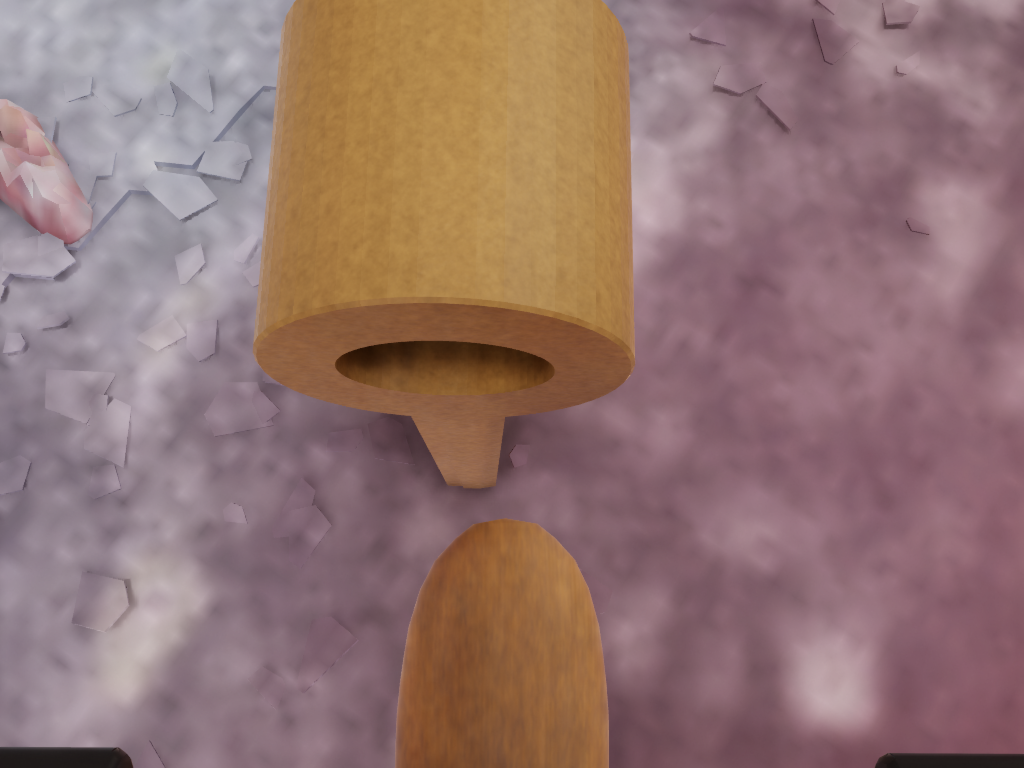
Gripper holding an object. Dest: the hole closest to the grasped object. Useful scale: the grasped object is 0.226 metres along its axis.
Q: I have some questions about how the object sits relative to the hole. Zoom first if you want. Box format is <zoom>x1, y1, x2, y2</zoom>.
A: <zoom>280, 158, 890, 768</zoom>
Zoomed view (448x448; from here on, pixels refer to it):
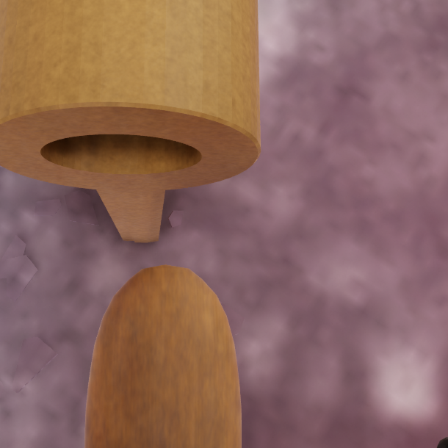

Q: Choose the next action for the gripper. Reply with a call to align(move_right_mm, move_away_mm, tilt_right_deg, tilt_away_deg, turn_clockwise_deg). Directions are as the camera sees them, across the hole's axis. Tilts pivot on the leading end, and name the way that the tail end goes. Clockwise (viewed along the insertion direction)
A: align(-9.1, -3.6, -1, -9, 0)

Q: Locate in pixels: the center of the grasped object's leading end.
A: (166, 264)

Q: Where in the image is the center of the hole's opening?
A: (121, 155)

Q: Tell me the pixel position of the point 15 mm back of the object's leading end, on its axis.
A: (165, 344)

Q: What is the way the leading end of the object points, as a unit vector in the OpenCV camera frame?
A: [0.01, -0.99, 0.14]

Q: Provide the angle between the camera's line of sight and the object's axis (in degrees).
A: 89.1 degrees

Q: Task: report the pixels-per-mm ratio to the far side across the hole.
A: 1.6

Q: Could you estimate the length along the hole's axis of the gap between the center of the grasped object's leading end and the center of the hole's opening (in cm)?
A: 2.05 cm

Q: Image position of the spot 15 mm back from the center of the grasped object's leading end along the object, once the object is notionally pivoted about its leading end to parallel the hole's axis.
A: (164, 344)

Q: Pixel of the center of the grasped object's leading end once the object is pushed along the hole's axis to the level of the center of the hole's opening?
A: (167, 162)

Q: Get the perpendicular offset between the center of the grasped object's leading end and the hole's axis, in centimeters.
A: 0.98 cm
